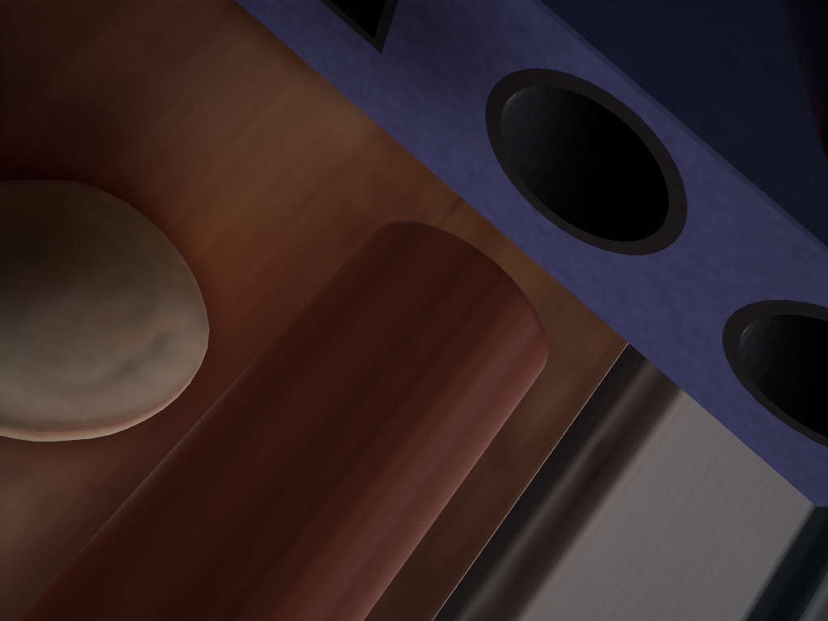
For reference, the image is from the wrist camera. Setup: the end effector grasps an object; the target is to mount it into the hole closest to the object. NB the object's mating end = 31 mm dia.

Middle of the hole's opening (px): (580, 167)
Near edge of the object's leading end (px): (495, 254)
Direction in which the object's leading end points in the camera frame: [0.58, -0.70, 0.43]
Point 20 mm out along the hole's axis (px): (507, 250)
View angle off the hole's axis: 56°
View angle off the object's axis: 62°
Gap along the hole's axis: 34.1 mm
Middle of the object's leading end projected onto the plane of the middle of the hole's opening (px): (592, 146)

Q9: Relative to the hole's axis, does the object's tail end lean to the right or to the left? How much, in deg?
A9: Right, 2°

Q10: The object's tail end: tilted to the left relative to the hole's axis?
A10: No

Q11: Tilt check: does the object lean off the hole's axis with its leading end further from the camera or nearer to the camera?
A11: Further

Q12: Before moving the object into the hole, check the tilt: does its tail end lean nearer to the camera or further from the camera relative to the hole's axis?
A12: Nearer

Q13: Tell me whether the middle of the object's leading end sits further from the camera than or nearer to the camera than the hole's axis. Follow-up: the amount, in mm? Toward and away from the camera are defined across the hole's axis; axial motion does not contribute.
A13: Nearer, 6.5 mm

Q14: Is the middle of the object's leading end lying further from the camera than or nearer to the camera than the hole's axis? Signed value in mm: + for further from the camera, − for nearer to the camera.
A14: -6.5
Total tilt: 5°
